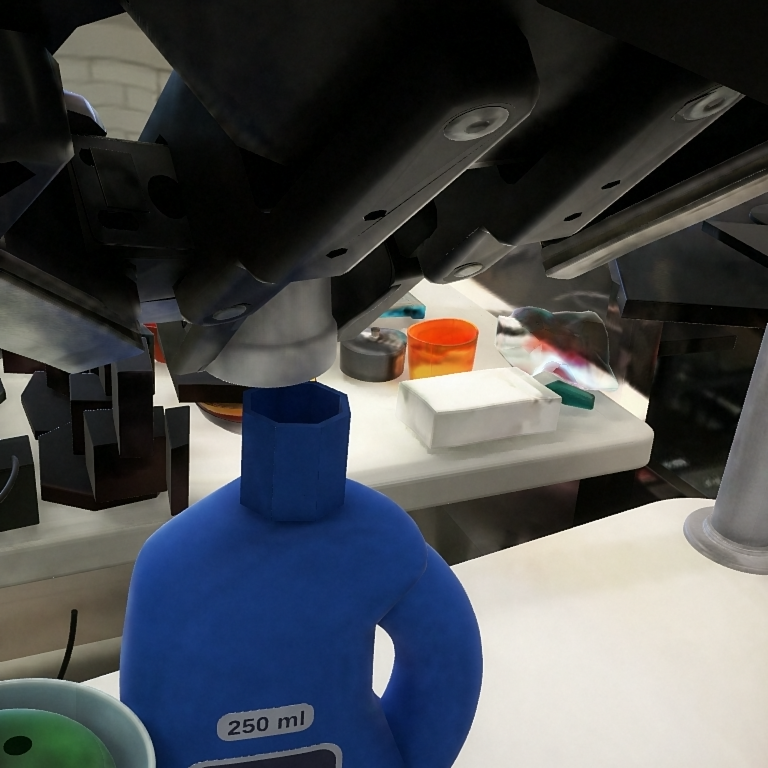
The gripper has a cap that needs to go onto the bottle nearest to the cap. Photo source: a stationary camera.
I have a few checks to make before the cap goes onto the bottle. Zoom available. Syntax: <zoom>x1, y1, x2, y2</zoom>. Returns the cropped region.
<zoom>120, 210, 430, 520</zoom>
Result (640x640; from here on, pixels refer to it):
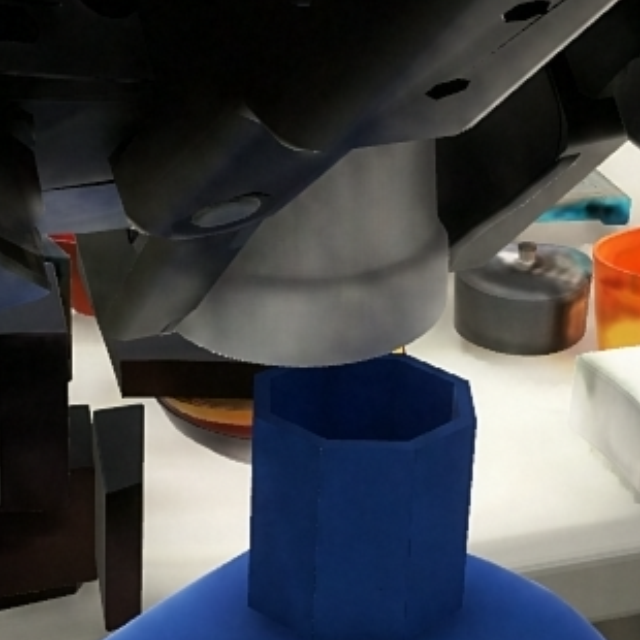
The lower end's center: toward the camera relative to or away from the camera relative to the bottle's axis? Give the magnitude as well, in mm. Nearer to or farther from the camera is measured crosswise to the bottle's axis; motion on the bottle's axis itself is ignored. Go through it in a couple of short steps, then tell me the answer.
Lower end at [303, 296], bottle at [364, 397]
Gap along the axis ≈ 5.5 mm
Pushed straight on, it lands at [301, 353]
Its miss has a component of 41.6 px away from the camera
Scale that way ≈ 4.9 px/mm
Offset = 41.6 / 4.9 = 8.5 mm
So: away, 8.5 mm
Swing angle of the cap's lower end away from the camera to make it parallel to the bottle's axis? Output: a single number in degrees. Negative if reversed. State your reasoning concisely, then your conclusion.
Lower end at [303, 296]
10 mm back along its center line: [303, 193]
If it were straight, that would be at [307, 189]
The difference has a component of 3.6 px toward the camera
At about 4.01 px/mm, that's 3.6 / 4.01 = 0.9 mm
Its top leans asin(0.9 / 10) = 5° that way, so its lower end points away from the camera
So: -5
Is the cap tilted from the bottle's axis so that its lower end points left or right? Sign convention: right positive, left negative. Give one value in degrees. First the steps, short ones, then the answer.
Lower end at [303, 296]
10 mm back along its center line: [303, 193]
If it were straight, that would be at [307, 189]
The difference has a component of 3.8 px left
At about 11.74 px/mm, that's 3.8 / 11.74 = 0.3 mm
Its top leans asin(0.3 / 10) = 2° that way, so its lower end points right
So: 2
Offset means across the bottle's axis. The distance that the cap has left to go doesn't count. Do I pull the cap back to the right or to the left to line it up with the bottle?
right
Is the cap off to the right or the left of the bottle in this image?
The left
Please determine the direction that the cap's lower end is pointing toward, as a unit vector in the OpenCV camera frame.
[-0.06, 0.86, 0.50]
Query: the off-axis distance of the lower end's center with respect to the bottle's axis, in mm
10.2 mm
